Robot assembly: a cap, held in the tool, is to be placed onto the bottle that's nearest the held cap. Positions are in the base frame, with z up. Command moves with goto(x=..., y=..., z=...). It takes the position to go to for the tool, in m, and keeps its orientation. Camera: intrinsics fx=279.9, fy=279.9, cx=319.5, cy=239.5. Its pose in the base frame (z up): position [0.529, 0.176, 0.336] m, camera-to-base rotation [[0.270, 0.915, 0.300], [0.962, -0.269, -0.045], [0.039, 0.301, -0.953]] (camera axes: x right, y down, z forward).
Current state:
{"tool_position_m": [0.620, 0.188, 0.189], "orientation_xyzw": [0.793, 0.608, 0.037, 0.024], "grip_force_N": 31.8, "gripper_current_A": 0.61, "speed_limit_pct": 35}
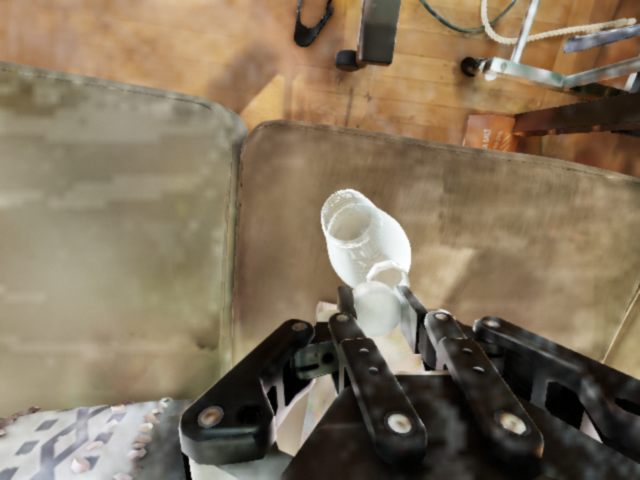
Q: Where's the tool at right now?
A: [0.620, 0.188, 0.189]

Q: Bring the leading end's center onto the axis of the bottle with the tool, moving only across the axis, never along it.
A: goto(x=0.613, y=0.202, z=0.189)
